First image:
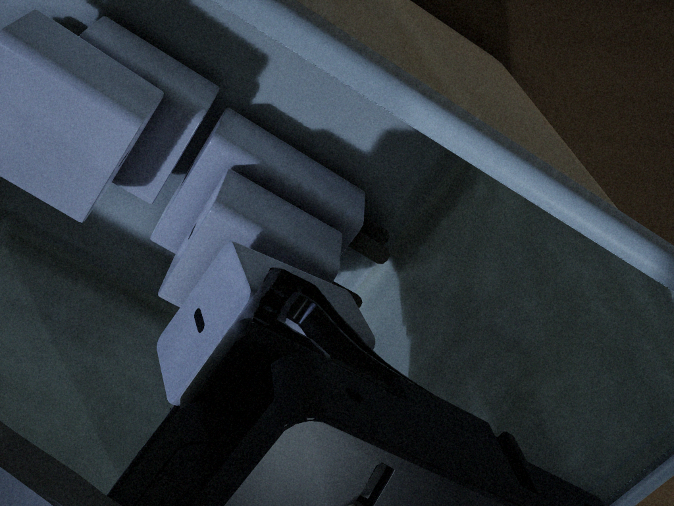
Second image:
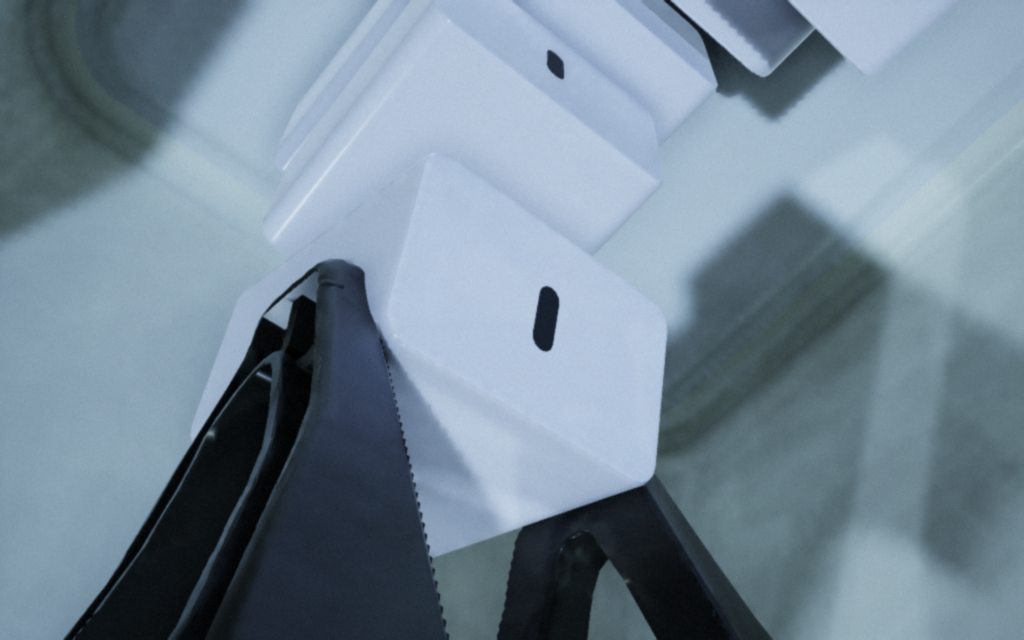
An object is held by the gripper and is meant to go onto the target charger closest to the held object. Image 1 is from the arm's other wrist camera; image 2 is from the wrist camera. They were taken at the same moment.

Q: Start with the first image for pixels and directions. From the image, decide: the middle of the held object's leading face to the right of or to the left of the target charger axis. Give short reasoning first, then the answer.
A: Leading end at (253, 313), target charger at (245, 287)
Gap along the axis ≈ 14.1 mm
Pushed straight on, it lands at (260, 286)
Its miss has a component of 14.0 px right
Scale that way ≈ 3.32 px/mm
Offset = 14.0 / 3.32 = 4.2 mm
So: Right

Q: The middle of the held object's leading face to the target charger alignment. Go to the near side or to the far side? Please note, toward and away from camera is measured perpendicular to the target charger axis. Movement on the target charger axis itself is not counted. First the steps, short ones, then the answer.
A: The first image: leading end at (253, 313), target charger at (245, 287)
The second image: leading end at (450, 295), target charger at (457, 213)
Let g be the gap along the axis, d the offset away from the first image's camera, and s the offset to the right in the first image
s ≈ 4.2 mm
In the first image it looks 6.7 mm out along the axis: 0.57 g + 0.82 d - 0.01 s = 6.7
In the second image it looks 0.6 mm across the axis (right is positive): -0.97 d - 0.22 s = 0.6
Solving: g = 14.1 mm, d = -1.6 mm
So: Far side

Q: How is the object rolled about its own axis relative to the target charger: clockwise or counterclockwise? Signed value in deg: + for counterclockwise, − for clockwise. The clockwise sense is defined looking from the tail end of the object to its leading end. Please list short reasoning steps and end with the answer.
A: Across its leading end, its midline runs from (218, 360) to (290, 264)
Matched to the target charger, that would run from (223, 361) to (285, 262)
So it's rolled about 5° clockwise
So: -5
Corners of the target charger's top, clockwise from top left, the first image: (211, 205), (339, 276), (275, 359), (155, 297)
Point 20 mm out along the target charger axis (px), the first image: (234, 326)
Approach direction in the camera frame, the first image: [0.05, -0.52, 0.86]
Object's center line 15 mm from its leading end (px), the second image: (427, 392)
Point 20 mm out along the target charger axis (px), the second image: (446, 289)
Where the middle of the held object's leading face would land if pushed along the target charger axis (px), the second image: (457, 241)
